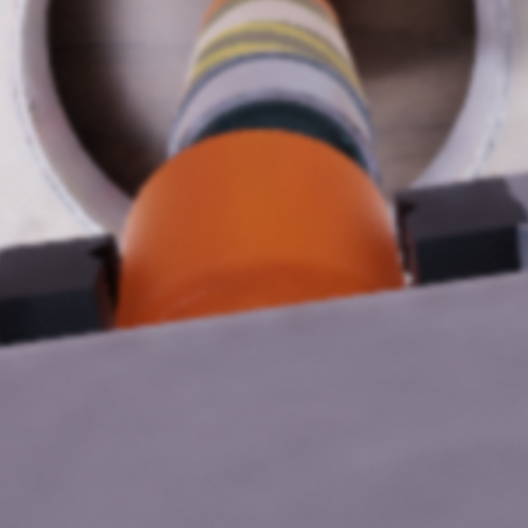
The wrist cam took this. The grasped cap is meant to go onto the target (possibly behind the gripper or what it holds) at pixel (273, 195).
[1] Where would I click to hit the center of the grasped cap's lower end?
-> [259, 250]
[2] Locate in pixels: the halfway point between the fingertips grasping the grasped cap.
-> [266, 284]
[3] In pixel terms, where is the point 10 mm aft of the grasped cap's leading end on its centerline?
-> [263, 306]
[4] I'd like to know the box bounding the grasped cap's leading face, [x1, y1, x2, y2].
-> [122, 128, 393, 360]
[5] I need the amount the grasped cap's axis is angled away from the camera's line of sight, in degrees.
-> 31°
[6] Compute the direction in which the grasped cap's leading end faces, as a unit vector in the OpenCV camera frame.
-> [-0.08, -0.49, 0.87]
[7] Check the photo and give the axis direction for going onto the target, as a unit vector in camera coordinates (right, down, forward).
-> [-0.04, -0.30, 0.95]
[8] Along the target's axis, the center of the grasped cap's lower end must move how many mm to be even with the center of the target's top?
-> 18.9 mm
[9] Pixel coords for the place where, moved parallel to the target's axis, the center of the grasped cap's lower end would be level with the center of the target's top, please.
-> [260, 196]
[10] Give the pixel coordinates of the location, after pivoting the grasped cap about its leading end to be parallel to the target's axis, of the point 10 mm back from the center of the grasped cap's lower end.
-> [258, 286]
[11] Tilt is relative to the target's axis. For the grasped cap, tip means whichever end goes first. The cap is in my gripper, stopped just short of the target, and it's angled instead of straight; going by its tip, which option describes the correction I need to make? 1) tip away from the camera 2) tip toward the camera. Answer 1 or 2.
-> 1
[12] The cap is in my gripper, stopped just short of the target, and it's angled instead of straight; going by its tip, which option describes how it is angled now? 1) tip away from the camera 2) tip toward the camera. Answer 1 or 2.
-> 2
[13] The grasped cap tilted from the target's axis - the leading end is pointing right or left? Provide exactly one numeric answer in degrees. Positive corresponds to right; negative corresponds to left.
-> -3
